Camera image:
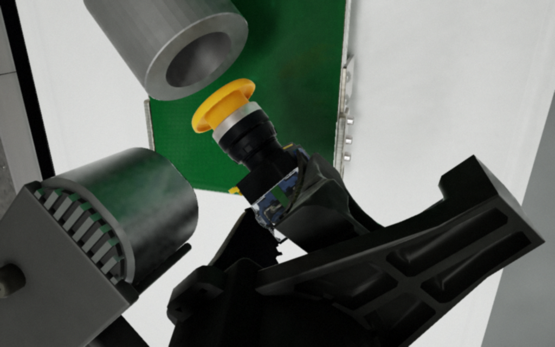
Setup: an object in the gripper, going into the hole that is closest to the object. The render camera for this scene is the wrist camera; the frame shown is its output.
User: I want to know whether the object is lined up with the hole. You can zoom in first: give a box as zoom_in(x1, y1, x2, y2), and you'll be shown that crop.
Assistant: zoom_in(60, 0, 320, 260)
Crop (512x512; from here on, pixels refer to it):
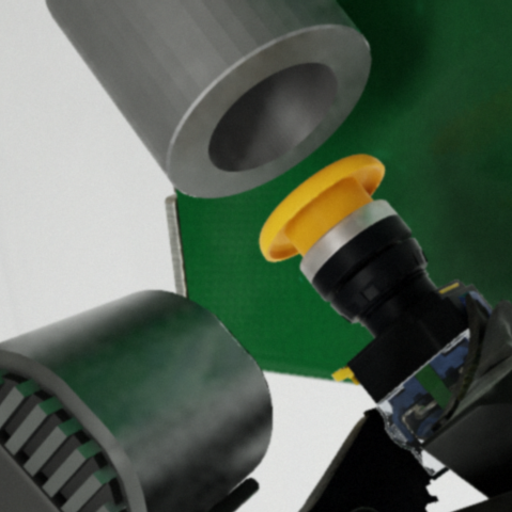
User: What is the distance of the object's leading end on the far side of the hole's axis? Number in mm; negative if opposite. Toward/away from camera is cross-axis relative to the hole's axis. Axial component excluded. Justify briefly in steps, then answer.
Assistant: Leading end at (313,197), hole at (275,120)
Gap along the axis ≈ 21.4 mm
Pushed straight in, it lands at (265,133)
Its miss has a component of 4.9 px to the far side
Scale that way ≈ 1.85 px/mm
Offset = 4.9 / 1.85 = 2.6 mm
So: +2.6
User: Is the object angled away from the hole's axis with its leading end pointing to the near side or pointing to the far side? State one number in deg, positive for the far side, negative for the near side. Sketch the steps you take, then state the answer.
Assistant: If it were straight, the object would be seen about 69° from end-on
It's seen about 73° from end-on
Its rear end leans 73 - 69 = 4° to the far side, so its leading end points to the near side
So: -4
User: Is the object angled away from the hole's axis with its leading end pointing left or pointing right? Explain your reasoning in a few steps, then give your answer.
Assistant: Leading end at (313,197)
50 mm back along its center line: (435,350)
If it were straight, that would be at (429,352)
The difference has a component of 5.6 px right
At about 4.04 px/mm, that's 5.6 / 4.04 = 1.4 mm
Its rear end leans asin(1.4 / 50) = 2° that way, so its leading end points left
So: left
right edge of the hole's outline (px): (335,74)
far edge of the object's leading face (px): (324,211)
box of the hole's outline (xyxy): [208, 62, 337, 171]
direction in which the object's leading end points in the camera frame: [-0.62, -0.78, 0.07]
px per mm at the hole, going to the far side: 1.9
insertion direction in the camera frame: [-0.59, -0.79, 0.14]
